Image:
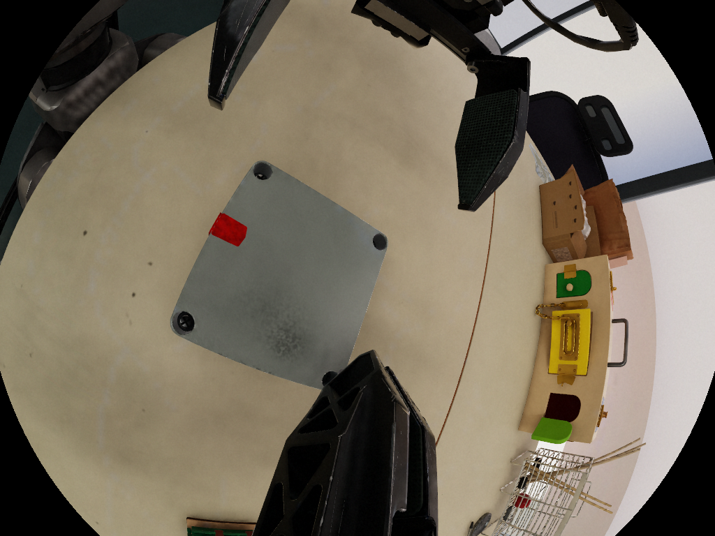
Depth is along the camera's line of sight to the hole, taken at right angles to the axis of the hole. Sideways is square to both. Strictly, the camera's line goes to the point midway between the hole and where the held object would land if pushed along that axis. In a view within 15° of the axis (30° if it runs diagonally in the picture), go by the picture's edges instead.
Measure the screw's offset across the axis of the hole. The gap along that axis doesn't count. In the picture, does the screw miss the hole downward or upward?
It misses upward in the picture.
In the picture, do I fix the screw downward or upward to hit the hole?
Fix it downward in the picture.
